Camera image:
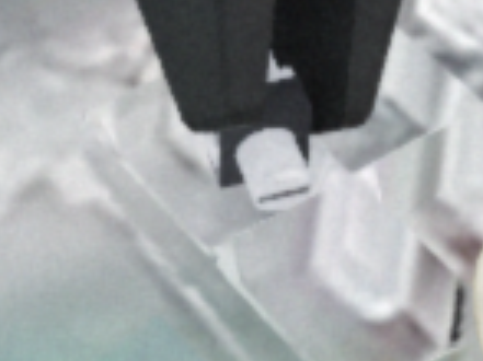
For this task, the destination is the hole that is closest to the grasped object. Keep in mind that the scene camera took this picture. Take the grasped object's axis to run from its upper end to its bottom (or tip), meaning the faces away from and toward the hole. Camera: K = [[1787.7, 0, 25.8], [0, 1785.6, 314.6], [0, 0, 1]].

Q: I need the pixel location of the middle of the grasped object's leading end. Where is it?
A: [257, 162]

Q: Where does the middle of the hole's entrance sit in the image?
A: [215, 146]

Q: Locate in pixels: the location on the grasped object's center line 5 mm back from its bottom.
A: [258, 131]

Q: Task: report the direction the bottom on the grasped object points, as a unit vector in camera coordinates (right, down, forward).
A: [0.08, 0.57, 0.82]

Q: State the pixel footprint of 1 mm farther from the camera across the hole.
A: 6.5

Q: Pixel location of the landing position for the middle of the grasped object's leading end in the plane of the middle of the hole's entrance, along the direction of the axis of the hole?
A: [256, 172]

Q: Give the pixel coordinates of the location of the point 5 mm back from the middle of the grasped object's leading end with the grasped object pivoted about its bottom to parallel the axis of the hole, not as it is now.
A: [261, 128]

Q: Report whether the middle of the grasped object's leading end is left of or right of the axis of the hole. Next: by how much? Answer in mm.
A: right, 4.6 mm

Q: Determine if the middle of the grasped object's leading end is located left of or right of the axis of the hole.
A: right

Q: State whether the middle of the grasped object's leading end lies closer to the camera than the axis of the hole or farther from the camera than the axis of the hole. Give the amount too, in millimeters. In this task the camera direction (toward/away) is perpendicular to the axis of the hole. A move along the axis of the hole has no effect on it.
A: closer, 3.5 mm

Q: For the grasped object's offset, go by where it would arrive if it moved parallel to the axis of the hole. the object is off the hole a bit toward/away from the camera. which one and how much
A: toward, 3.5 mm

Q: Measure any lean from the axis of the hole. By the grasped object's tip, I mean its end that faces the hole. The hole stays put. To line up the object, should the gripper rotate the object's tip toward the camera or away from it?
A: Rotate the tip 6° toward the camera.

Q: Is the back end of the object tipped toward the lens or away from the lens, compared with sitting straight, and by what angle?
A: Toward the lens, 6°

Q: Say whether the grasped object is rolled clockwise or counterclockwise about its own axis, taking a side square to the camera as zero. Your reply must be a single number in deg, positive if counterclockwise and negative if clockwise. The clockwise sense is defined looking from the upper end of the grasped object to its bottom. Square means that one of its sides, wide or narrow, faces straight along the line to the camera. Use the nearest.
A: +19

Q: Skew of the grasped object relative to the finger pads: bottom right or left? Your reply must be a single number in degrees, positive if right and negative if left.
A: +14
